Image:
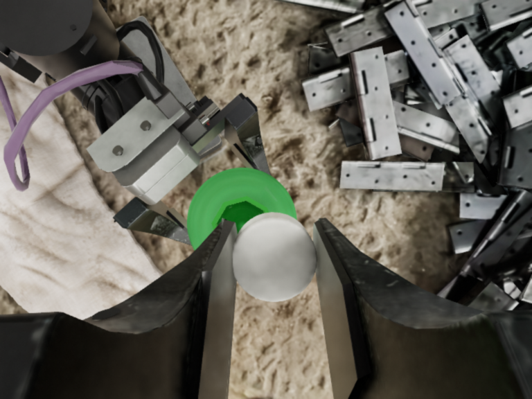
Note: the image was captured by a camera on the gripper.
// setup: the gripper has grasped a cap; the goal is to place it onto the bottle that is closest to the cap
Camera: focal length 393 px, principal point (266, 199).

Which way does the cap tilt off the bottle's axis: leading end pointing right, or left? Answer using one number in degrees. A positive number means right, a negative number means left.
2.8
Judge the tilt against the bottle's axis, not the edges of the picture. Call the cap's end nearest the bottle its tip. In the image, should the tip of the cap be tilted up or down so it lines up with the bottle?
down
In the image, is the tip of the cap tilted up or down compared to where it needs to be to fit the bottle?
up
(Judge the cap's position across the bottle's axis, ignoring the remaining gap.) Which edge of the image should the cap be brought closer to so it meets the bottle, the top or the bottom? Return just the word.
top
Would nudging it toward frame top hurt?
No
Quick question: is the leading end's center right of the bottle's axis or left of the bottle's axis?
Right
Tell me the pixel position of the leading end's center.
(273, 250)
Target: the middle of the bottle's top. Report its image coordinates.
(242, 226)
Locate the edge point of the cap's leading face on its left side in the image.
(233, 250)
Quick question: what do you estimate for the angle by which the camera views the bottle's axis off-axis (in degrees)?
1.7°
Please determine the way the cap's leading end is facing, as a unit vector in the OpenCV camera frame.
[-0.01, -0.10, 0.99]
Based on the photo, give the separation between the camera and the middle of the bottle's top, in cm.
15.7 cm
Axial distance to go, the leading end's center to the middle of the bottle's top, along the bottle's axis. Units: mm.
Hard to tell from nearly end-on: probably 0 to 17 mm. A look from the side would help.
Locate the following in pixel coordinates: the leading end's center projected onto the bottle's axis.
(242, 227)
